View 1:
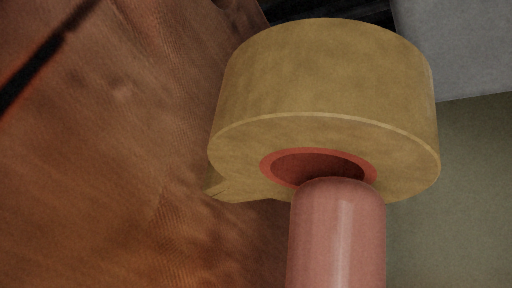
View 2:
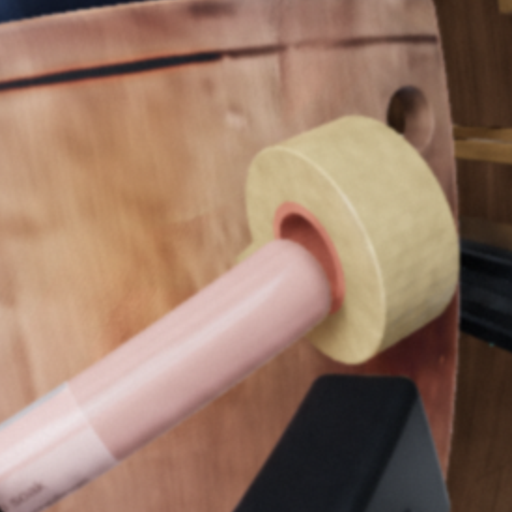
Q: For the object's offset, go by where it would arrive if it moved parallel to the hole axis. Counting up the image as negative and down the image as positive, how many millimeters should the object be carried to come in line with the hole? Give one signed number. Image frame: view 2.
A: -3.2 mm
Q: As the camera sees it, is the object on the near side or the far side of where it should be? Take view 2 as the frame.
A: the near side
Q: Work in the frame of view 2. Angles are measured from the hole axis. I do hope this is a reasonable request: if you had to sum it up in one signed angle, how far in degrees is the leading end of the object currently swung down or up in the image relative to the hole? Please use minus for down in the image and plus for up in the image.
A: +10°
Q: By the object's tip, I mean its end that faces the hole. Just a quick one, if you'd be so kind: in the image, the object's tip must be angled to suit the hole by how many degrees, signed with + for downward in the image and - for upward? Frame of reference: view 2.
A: +10°
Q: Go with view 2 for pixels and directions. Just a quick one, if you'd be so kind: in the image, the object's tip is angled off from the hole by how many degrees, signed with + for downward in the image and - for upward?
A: -10°
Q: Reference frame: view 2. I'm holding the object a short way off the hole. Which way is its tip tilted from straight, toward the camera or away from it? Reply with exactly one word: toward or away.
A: toward
